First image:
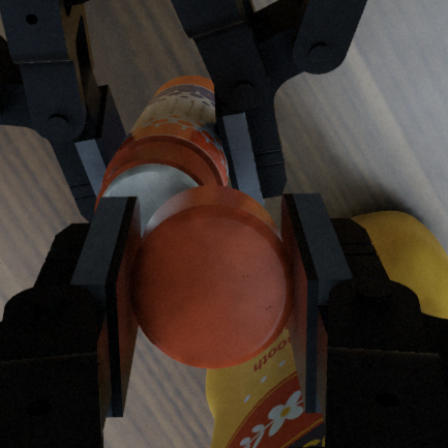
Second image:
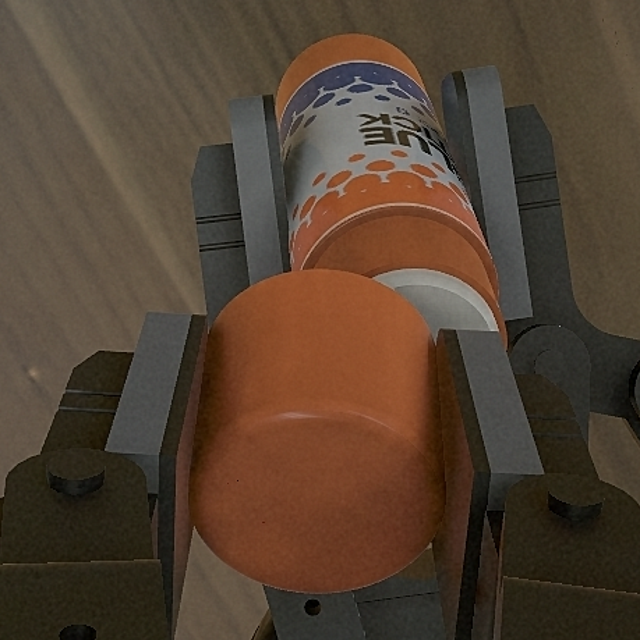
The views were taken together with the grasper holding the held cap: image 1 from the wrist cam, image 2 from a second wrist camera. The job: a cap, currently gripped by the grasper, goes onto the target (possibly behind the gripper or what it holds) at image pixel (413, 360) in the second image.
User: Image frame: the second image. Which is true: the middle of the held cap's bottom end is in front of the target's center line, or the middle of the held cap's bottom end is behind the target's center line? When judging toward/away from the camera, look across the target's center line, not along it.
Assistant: In front

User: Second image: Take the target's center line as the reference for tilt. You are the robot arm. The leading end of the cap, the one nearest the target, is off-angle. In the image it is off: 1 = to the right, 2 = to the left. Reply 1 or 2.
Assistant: 1

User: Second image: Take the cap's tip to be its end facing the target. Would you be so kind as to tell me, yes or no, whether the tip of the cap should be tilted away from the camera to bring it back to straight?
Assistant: Yes

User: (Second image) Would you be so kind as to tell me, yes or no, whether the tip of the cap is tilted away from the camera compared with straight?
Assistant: No
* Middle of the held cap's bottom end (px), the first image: (211, 256)
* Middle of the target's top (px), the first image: (152, 221)
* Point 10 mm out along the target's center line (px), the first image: (145, 239)
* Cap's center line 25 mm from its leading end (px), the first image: (212, 290)
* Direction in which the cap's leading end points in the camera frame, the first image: [-0.02, -0.04, 1.00]
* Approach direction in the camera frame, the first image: [0.06, -0.20, 0.98]
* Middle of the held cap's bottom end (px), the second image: (320, 364)
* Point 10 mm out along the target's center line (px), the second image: (423, 400)
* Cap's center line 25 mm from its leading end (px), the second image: (316, 512)
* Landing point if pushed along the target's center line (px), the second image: (315, 330)
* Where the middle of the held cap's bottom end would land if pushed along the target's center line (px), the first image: (214, 240)

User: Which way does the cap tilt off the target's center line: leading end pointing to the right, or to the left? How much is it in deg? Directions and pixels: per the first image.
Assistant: Left, 2°

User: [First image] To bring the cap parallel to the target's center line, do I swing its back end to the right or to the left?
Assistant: Left
